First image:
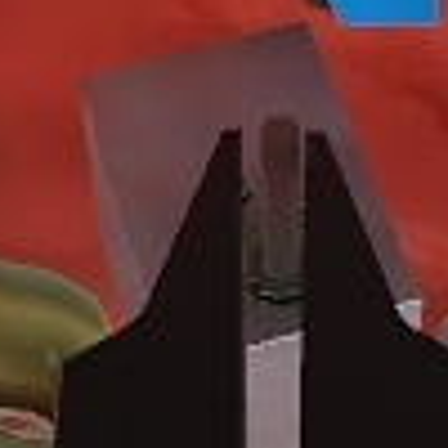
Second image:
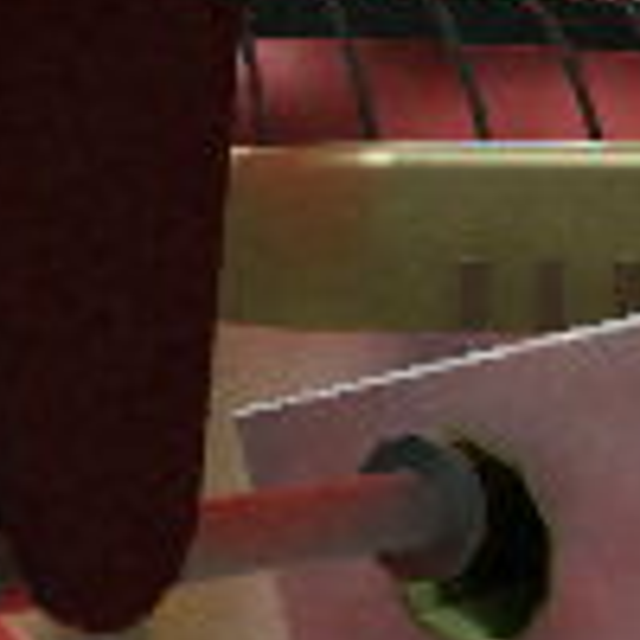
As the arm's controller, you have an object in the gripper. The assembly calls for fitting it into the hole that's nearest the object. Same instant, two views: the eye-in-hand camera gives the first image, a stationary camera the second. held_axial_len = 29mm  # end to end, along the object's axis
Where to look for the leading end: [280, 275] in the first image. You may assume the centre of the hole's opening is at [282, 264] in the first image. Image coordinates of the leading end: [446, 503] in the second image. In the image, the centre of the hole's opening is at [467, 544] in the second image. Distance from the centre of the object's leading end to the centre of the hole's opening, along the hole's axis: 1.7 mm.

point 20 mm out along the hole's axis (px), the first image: [284, 154]
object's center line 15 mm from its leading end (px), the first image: [280, 206]
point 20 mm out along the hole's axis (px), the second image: [148, 636]
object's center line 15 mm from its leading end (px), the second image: [211, 540]
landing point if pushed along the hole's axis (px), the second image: [472, 496]
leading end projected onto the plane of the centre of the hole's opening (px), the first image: [280, 284]
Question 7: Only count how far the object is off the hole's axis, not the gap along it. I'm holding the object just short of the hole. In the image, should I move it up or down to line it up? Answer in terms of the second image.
down
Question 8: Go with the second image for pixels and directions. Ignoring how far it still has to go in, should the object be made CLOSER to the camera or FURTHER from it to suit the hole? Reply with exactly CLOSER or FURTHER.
FURTHER
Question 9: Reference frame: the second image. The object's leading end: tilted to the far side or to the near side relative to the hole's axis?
far side
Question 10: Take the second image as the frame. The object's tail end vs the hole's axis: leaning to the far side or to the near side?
near side
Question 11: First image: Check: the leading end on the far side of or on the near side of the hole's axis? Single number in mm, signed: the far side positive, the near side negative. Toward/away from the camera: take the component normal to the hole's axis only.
-2.2
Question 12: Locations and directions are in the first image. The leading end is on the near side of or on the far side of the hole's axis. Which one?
near side
